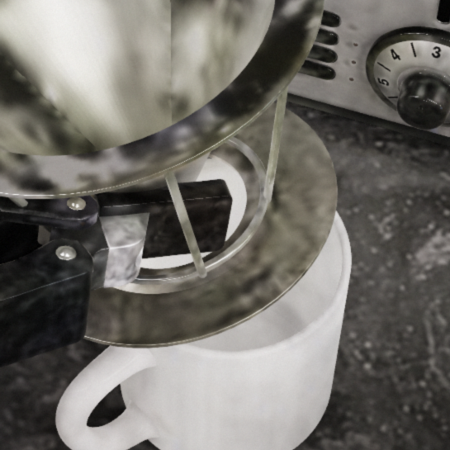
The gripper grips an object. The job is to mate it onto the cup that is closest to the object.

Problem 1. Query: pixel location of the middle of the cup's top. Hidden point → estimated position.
[230, 252]

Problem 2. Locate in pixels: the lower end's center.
[173, 212]

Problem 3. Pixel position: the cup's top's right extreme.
[352, 253]

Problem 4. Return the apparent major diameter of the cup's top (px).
243 px

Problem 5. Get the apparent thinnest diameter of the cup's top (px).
201 px

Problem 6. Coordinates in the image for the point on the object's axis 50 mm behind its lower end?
[130, 97]

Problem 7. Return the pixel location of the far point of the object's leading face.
[180, 93]

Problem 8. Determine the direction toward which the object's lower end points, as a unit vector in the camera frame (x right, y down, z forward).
[0.20, 0.64, 0.74]

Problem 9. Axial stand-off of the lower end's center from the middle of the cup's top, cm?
3.69 cm

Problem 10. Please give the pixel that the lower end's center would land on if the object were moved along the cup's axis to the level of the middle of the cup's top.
[174, 279]

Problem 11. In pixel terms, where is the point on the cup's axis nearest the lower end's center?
[232, 184]

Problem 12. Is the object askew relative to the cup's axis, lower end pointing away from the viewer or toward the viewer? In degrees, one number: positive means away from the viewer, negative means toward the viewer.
-6

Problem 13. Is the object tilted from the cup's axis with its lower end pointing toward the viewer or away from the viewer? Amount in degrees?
toward, 6 degrees

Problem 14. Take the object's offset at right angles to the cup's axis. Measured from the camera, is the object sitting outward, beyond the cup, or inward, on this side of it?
Inward

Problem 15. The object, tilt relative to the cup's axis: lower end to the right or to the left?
right
